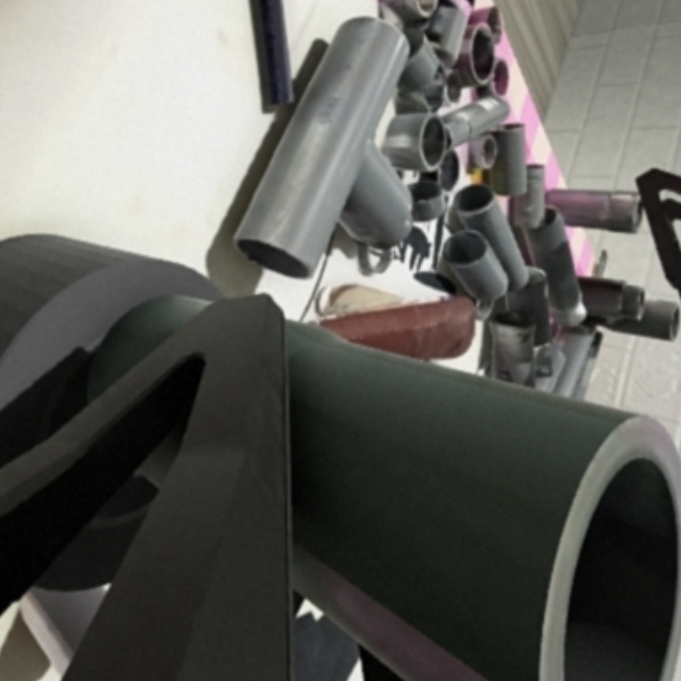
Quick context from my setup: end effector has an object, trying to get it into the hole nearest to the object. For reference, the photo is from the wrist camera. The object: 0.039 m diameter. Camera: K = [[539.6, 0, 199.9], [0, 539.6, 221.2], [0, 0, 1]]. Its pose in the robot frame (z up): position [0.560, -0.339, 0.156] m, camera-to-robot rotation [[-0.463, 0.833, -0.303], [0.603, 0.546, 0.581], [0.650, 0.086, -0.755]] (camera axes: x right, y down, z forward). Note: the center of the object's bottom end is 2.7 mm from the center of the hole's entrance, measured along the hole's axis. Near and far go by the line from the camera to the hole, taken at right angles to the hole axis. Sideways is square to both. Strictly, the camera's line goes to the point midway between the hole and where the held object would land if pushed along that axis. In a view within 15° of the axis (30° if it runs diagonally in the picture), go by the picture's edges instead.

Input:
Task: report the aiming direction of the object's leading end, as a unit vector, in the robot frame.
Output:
[0.00, 0.15, -0.99]

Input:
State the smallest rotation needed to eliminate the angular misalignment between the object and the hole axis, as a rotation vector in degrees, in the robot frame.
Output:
[-9, 0, 0]

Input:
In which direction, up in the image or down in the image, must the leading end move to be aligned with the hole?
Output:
Down

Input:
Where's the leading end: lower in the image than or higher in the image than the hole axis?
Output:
Higher

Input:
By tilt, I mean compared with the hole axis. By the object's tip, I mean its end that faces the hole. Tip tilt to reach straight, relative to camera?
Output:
9° toward the camera.

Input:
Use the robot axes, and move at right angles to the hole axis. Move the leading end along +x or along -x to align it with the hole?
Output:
+x
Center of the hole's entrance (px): [136, 421]
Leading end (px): [166, 377]
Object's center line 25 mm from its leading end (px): [230, 408]
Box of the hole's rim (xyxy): [45, 327, 209, 518]
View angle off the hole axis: 42°
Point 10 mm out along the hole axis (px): [162, 438]
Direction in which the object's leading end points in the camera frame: [-0.55, 0.00, 0.83]
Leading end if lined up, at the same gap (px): [143, 426]
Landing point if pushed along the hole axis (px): [159, 373]
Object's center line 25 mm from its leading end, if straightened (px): [242, 415]
